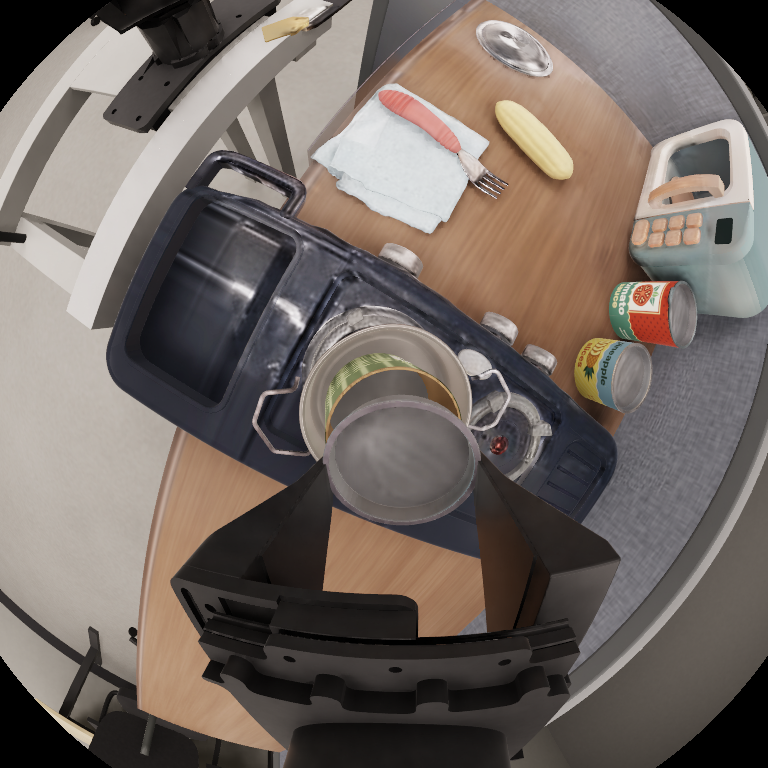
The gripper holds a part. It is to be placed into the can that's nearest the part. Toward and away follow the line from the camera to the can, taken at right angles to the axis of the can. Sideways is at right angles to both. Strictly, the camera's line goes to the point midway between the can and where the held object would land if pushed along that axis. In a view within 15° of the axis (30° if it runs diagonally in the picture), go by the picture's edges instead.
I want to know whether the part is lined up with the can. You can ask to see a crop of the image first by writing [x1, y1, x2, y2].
[260, 300, 500, 540]
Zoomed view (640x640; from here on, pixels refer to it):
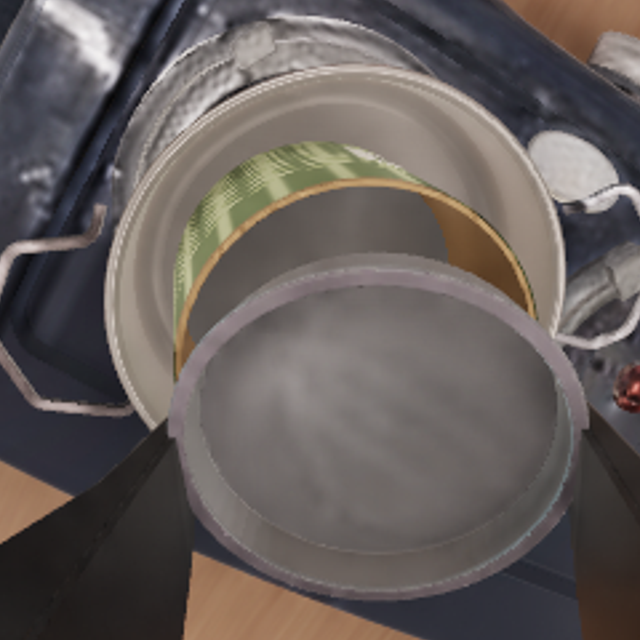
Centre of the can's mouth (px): (363, 363)
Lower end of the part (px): (378, 417)
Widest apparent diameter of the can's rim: 355 px
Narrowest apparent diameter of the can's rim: 323 px
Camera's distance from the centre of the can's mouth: 14.5 cm
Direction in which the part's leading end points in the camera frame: [0.06, -0.39, 0.92]
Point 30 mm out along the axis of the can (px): (406, 442)
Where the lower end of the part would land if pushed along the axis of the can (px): (366, 394)
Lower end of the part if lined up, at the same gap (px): (375, 385)

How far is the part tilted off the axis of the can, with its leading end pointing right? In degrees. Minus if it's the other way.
16

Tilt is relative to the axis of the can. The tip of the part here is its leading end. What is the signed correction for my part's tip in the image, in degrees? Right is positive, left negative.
-16°

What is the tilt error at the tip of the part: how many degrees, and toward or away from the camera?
5° toward the camera

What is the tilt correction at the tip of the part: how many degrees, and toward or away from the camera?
5° away from the camera

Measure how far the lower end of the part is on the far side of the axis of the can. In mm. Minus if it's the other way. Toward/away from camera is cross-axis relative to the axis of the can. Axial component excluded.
5

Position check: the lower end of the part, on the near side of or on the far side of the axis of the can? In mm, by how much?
Far side, 5 mm
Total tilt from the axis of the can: 17°
